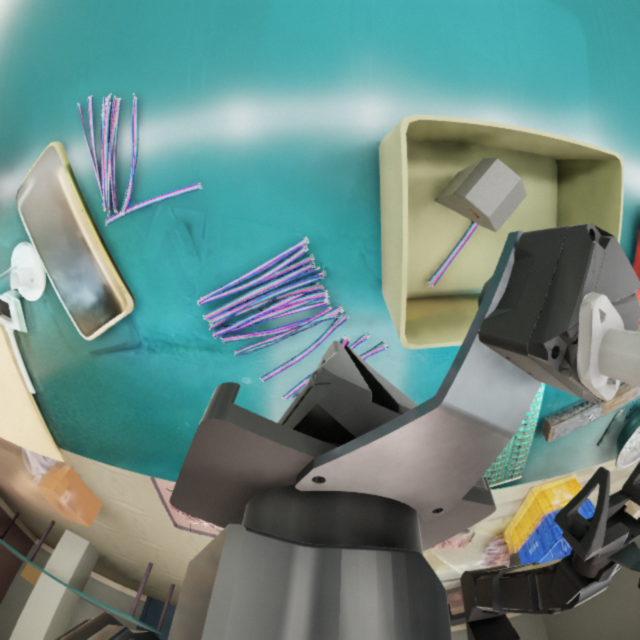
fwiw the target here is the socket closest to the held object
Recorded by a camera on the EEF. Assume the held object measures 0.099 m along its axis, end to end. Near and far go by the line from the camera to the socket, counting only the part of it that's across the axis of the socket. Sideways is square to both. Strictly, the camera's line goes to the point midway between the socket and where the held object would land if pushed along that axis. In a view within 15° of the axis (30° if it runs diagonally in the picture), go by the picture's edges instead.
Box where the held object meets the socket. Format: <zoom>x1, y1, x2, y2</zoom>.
<zoom>320, 120, 560, 360</zoom>
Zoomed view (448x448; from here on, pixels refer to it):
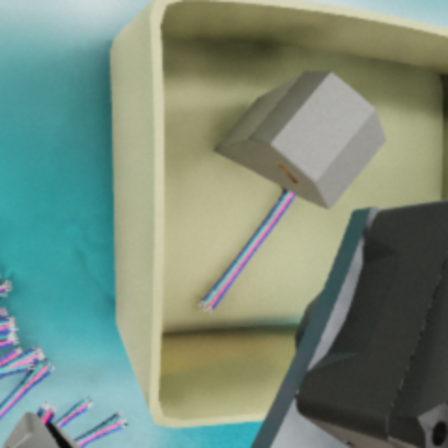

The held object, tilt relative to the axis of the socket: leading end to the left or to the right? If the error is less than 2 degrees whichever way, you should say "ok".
Left

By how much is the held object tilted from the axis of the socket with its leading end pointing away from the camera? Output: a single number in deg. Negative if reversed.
7.1

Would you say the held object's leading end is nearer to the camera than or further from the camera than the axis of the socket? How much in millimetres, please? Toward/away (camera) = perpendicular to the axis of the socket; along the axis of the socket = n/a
Can't tell exactly from this view: somewhere between 12 mm nearer and 1 mm nearer. I'd look again from closer, or from another side.
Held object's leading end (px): (51, 404)
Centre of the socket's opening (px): (288, 173)
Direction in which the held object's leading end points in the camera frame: [0.50, -0.84, -0.21]
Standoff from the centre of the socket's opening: 96 mm
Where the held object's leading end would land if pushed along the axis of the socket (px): (273, 153)
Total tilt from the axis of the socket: 12.5 degrees
